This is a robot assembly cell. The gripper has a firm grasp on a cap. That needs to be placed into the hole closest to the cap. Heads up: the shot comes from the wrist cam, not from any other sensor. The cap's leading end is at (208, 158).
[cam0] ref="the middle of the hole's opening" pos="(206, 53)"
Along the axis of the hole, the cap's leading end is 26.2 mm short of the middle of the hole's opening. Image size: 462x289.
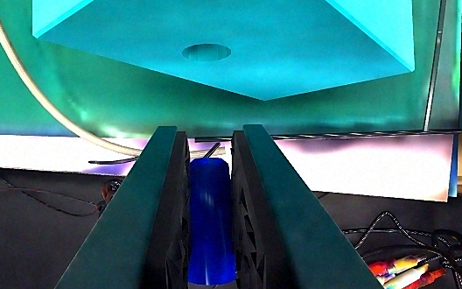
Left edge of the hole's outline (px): (181, 53)
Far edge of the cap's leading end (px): (208, 159)
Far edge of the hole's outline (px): (206, 61)
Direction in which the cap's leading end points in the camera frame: [-0.02, -1.00, 0.02]
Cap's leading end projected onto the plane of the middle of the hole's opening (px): (205, 41)
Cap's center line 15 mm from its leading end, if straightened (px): (209, 226)
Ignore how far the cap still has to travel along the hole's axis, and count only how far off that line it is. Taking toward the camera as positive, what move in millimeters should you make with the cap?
-7.3 mm
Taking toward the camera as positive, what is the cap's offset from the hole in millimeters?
7.3 mm
